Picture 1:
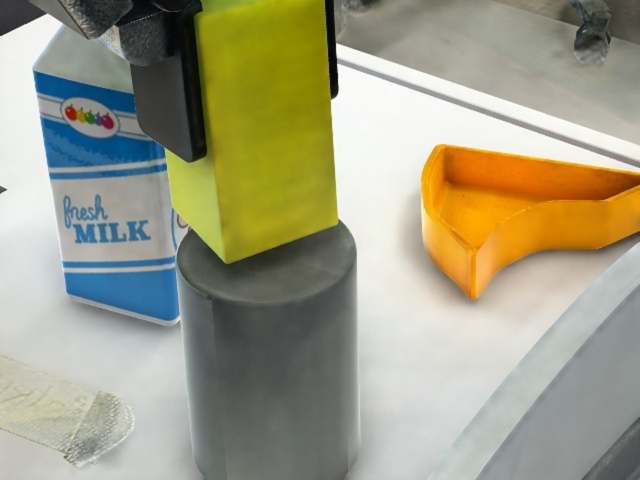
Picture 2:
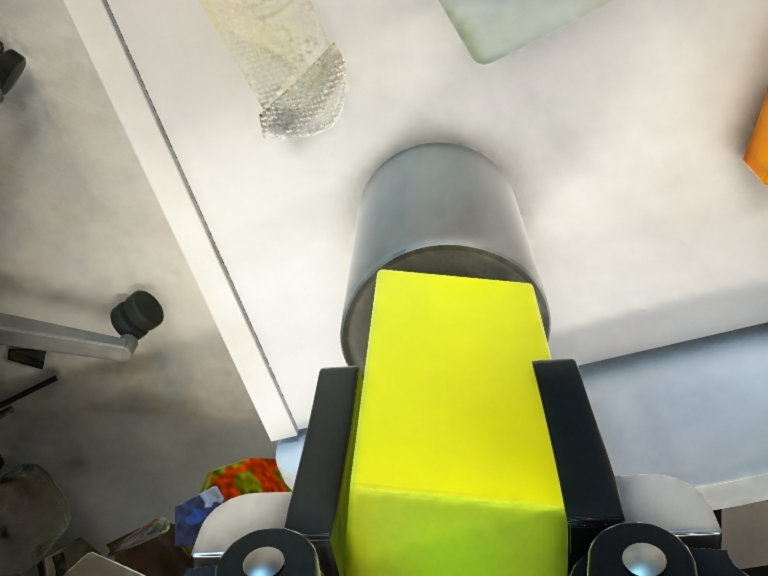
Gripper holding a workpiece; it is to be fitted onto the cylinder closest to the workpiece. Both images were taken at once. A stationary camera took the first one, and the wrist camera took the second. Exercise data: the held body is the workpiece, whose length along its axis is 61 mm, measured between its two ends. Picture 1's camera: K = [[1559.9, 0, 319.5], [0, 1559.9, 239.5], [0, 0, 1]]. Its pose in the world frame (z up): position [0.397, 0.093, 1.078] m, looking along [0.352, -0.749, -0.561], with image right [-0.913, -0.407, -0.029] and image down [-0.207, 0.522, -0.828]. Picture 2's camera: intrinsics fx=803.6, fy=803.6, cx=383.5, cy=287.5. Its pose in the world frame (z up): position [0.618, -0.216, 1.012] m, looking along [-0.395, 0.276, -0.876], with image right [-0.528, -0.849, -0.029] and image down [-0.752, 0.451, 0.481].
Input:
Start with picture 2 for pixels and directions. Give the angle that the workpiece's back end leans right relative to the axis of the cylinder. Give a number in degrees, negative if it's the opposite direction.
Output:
-1
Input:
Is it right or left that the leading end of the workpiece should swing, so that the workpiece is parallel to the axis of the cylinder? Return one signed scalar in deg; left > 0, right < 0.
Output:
1
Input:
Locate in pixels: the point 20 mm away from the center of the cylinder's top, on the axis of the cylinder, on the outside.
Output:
(449, 393)
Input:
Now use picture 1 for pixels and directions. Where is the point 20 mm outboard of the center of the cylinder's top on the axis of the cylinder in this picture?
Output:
(260, 178)
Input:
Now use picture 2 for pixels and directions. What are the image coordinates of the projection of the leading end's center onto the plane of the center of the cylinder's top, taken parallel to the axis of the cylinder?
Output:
(445, 320)
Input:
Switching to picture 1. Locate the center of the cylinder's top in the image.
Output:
(264, 250)
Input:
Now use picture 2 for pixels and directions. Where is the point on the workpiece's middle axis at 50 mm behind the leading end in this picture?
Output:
(453, 522)
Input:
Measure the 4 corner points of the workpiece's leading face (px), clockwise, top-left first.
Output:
(377, 267), (533, 281), (510, 408), (366, 394)
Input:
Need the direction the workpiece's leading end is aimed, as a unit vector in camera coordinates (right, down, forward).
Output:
[0.05, -0.46, 0.89]
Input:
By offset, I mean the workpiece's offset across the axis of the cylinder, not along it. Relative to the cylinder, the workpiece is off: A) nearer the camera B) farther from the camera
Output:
A
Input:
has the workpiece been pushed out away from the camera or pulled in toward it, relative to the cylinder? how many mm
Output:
pulled in toward the camera, 3.6 mm
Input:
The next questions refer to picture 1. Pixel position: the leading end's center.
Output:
(254, 217)
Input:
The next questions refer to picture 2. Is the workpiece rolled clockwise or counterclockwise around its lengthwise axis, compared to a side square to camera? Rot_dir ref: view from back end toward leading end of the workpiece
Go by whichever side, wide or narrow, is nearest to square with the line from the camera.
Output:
Clockwise
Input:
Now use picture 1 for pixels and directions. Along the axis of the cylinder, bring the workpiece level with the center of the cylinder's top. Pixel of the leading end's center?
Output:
(256, 243)
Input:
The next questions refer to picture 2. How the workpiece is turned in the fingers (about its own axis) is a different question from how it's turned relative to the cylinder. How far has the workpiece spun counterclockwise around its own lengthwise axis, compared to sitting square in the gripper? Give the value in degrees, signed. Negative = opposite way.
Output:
-10
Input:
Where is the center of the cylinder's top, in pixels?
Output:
(445, 335)
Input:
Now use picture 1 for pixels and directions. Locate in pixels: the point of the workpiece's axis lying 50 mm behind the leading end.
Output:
(235, 23)
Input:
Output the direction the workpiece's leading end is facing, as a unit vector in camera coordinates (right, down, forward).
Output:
[0.06, 0.83, 0.55]
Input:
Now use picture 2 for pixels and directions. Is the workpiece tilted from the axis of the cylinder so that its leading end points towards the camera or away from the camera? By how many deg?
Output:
Away, 1°
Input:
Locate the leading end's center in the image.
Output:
(446, 340)
